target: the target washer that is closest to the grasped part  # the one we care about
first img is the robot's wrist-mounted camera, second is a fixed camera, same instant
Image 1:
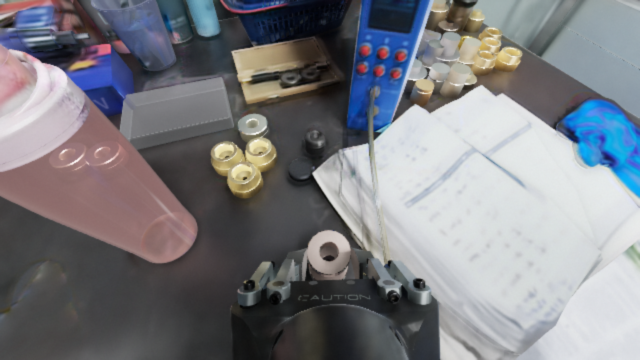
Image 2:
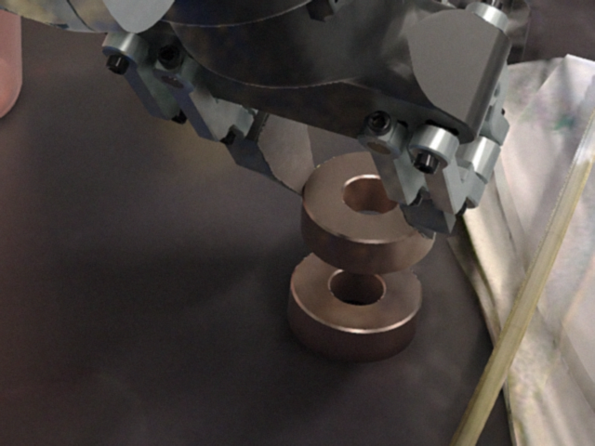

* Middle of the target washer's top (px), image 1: (328, 263)
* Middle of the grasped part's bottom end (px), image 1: (328, 254)
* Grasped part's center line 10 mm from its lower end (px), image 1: (328, 252)
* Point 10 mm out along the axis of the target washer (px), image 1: (328, 261)
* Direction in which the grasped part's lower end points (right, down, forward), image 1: [0.02, 0.49, 0.87]
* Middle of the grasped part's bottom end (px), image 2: (367, 229)
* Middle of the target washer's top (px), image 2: (357, 285)
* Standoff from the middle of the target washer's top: 19.8 mm
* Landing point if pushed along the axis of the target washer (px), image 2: (360, 279)
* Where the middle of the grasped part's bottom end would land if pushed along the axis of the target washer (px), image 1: (328, 260)

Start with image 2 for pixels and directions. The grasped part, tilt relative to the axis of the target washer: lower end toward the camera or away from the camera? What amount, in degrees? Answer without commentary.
4 deg away

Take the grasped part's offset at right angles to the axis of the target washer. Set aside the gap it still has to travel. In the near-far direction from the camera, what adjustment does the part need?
Move it nearer the camera.

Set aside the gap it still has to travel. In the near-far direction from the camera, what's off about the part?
It's too far from the camera.

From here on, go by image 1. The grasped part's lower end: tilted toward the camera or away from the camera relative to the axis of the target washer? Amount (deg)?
5 deg away

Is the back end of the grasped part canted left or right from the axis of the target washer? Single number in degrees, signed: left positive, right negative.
1
